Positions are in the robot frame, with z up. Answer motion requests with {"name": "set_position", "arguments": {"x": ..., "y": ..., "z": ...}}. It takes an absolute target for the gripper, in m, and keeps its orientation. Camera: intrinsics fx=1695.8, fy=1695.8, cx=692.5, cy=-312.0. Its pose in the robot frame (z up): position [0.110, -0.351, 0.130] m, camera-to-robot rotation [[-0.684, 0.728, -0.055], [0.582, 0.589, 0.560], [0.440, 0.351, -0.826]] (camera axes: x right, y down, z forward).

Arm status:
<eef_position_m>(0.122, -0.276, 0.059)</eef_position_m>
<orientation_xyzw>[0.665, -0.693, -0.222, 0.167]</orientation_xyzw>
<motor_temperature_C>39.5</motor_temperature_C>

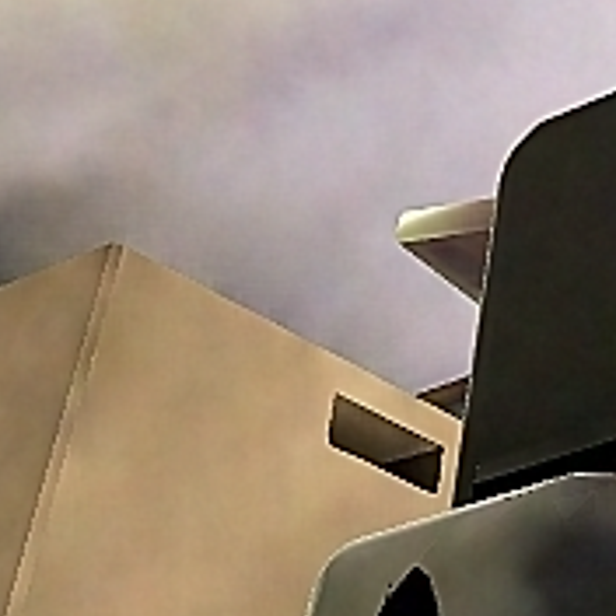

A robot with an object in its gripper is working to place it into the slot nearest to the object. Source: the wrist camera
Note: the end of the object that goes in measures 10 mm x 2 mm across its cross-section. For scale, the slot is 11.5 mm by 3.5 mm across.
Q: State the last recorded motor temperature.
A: 39.5 C

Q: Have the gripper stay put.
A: {"name": "set_position", "arguments": {"x": 0.122, "y": -0.276, "z": 0.059}}

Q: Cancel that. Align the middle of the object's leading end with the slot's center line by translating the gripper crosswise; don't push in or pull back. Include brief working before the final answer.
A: Now at (0.122, -0.276, 0.059)
Move by (0.002, 0.013, 0.003)
x: 0.122 + 0.002 = 0.124
y: -0.276 + 0.013 = -0.263
z: 0.059 + 0.003 = 0.062
Answer: {"name": "set_position", "arguments": {"x": 0.124, "y": -0.263, "z": 0.062}}
